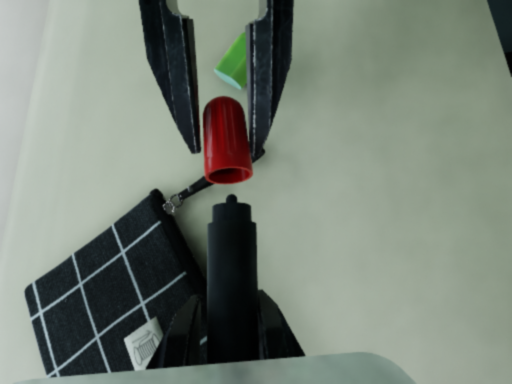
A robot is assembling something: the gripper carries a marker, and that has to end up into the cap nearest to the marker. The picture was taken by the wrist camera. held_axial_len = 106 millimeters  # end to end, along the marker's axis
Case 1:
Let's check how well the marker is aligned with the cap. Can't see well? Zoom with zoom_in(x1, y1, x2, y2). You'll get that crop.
zoom_in(120, 120, 350, 350)
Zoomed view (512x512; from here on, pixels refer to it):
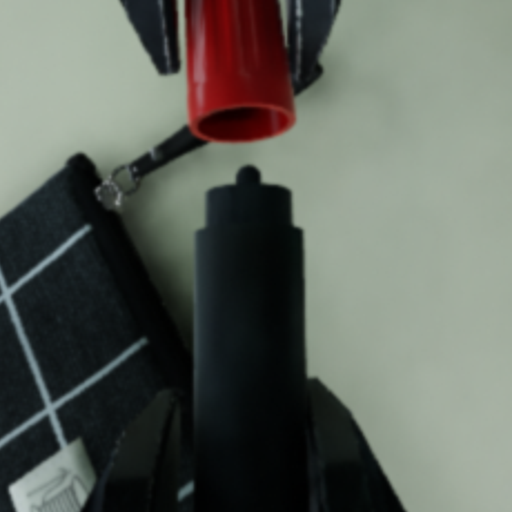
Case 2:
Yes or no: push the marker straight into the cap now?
No. Tilt the marker's back end 4.2 deg right and 3.2 deg toward the camera, pivoting on its leading end. Then guide it straight in.
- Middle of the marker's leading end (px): (248, 165)
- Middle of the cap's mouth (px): (243, 124)
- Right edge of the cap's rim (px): (289, 120)
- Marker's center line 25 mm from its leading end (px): (250, 307)
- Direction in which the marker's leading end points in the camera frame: [-0.03, -0.96, 0.27]
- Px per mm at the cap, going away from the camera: 2.0
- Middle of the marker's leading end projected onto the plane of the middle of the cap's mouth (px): (244, 124)
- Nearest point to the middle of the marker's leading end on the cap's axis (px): (246, 165)
